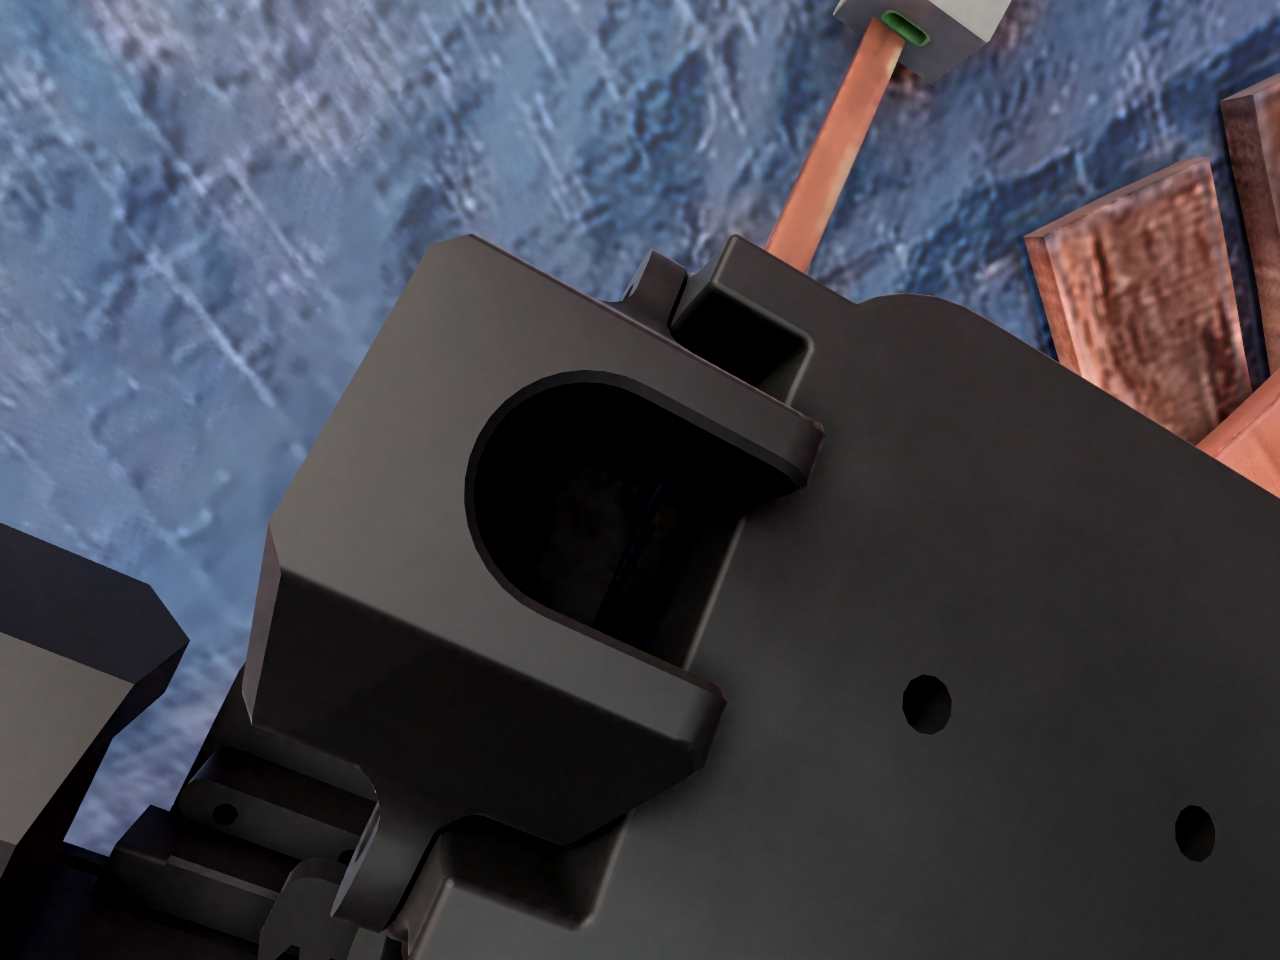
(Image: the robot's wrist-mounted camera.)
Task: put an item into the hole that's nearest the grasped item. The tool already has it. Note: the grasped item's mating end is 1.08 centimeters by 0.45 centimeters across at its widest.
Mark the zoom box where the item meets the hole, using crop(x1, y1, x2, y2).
crop(770, 0, 970, 200)
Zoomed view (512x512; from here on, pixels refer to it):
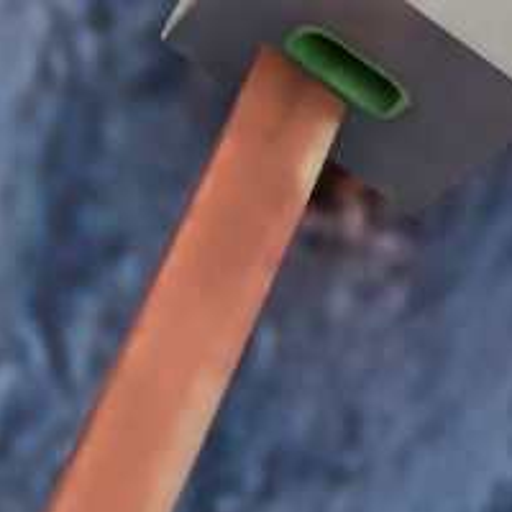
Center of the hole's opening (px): (346, 72)
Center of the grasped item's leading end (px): (304, 75)
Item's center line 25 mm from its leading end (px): (213, 271)
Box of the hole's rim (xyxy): [294, 32, 400, 112]
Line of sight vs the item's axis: 43 degrees
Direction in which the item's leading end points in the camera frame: [0.42, -0.88, 0.22]
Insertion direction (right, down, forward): [0.47, -0.88, -0.03]
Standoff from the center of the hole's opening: 2 mm
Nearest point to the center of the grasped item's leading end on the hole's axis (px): (335, 93)

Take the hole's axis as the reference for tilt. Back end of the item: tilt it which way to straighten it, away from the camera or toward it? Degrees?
Away from the camera, 14°

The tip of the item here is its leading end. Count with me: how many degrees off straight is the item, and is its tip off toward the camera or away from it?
14 degrees, away from the camera.

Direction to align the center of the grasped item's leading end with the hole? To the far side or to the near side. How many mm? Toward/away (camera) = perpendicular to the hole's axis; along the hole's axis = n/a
0 mm

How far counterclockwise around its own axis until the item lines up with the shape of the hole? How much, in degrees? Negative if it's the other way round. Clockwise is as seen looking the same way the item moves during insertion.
2

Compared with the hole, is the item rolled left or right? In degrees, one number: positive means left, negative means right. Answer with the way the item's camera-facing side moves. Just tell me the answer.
-2
